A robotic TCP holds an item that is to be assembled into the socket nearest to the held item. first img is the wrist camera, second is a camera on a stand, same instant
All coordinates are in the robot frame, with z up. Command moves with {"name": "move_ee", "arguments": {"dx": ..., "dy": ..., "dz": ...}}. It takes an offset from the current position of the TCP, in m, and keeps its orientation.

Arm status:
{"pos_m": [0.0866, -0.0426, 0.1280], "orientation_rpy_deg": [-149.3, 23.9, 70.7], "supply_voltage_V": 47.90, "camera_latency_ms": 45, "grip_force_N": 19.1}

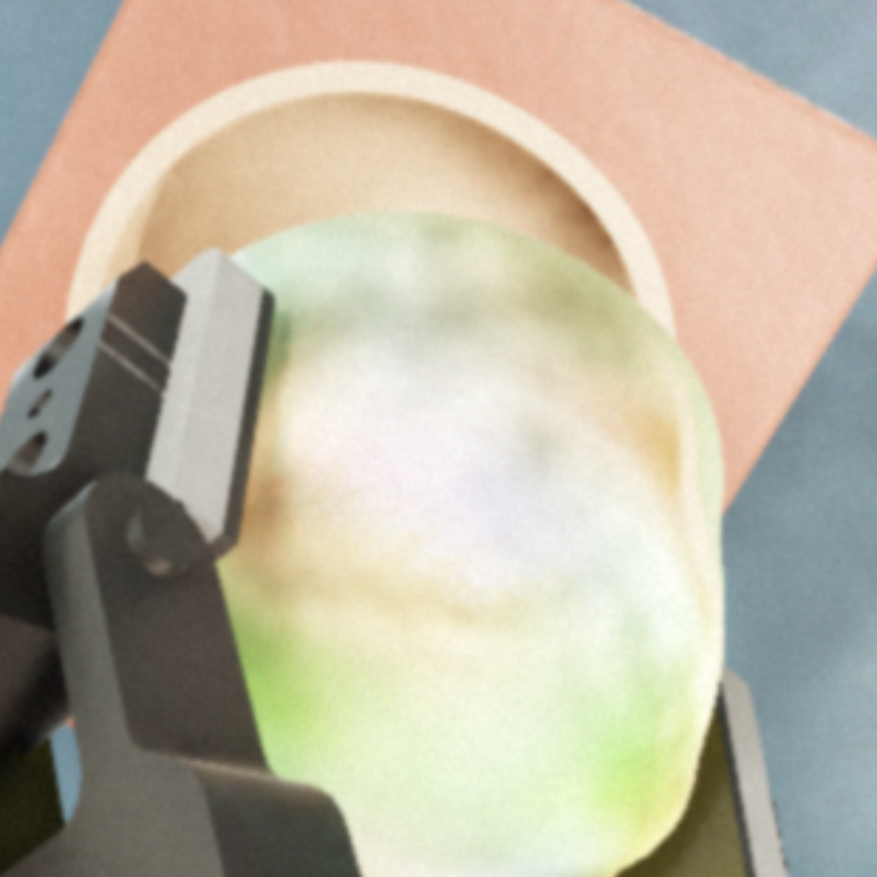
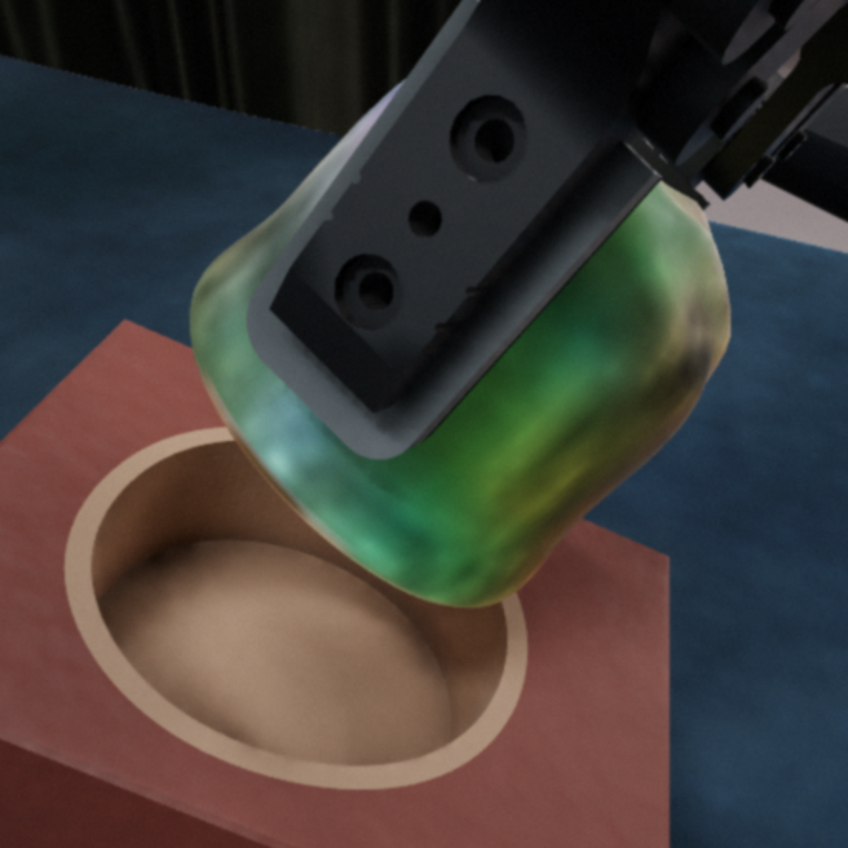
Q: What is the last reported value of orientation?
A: [-149.3, 23.9, 70.7]

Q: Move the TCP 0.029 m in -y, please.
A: {"name": "move_ee", "arguments": {"dx": 0.0000, "dy": -0.0290, "dz": 0.0000}}
